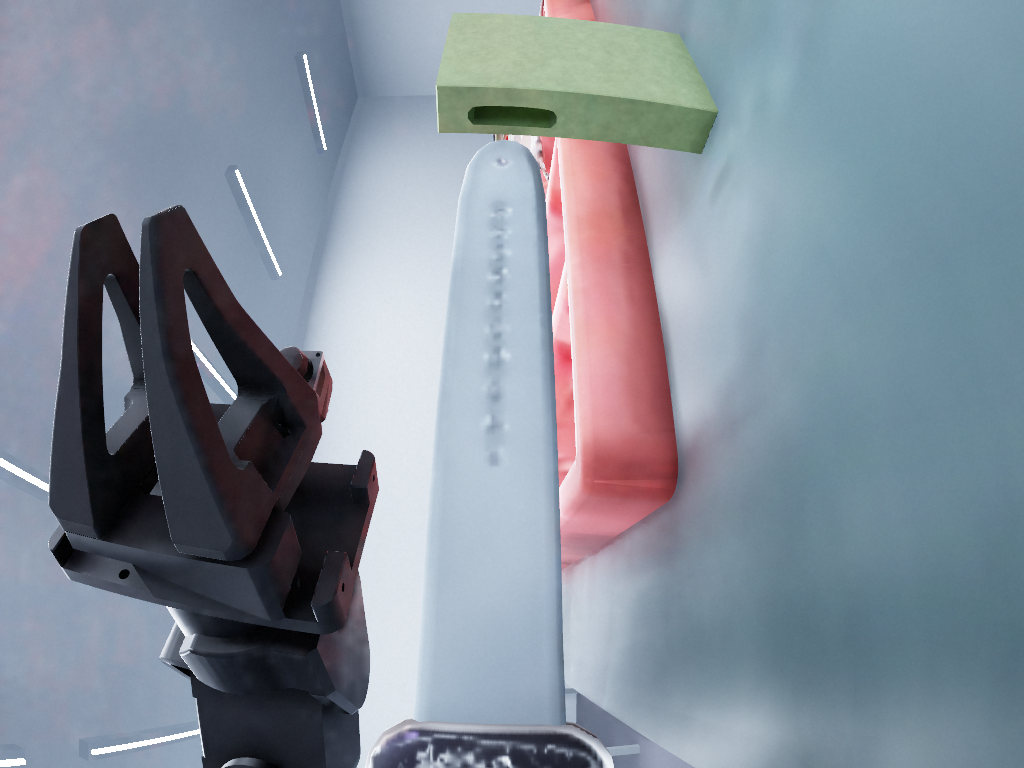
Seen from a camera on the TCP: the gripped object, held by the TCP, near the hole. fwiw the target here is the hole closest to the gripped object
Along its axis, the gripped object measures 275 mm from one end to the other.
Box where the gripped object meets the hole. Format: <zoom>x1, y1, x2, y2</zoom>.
<zoom>380, 0, 750, 370</zoom>
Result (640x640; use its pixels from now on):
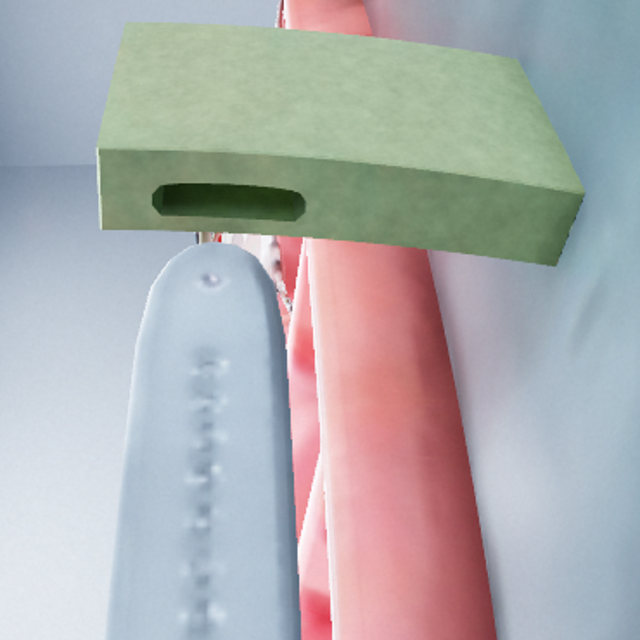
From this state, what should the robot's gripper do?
Swing the gripped object's tail end 4° away from the camera, pivoting on its leading end. Move the gripped object 2.3 mm right and 3.4 mm toward the camera. Then push it straight in.
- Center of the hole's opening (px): (229, 201)
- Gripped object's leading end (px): (213, 247)
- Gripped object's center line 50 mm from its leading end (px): (205, 480)
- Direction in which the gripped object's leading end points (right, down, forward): [0.01, -0.86, 0.51]
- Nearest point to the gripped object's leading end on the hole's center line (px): (228, 230)
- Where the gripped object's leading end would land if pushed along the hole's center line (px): (214, 217)
